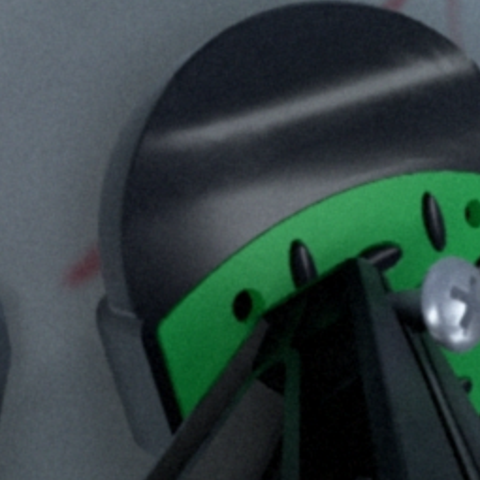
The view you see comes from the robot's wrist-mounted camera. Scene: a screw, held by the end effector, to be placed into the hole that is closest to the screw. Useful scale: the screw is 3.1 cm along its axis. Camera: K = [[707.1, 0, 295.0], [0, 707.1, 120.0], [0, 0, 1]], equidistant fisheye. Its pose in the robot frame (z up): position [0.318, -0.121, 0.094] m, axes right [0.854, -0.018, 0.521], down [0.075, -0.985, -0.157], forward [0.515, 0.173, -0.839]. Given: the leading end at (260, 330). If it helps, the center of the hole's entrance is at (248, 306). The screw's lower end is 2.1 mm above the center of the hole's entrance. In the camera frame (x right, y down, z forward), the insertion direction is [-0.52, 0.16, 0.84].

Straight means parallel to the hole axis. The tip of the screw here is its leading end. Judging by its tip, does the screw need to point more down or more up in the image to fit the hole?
up
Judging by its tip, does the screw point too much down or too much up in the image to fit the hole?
down
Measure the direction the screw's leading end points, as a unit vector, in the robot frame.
[-0.07, -0.15, -0.99]
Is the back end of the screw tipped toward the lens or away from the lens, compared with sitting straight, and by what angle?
Away from the lens, 2°
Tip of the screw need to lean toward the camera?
No
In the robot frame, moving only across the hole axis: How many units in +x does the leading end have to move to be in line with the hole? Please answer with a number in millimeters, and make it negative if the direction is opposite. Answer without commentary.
0
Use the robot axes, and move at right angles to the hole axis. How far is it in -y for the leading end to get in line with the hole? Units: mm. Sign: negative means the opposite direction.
-3
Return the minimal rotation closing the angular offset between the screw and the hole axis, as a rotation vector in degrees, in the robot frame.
[9, -4, 0]
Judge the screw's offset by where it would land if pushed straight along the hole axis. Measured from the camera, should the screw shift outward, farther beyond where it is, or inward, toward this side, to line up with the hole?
Inward
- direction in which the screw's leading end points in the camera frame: [-0.57, 0.30, 0.76]
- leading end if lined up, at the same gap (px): (257, 308)
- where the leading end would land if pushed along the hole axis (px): (251, 328)
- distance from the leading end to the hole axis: 3 mm
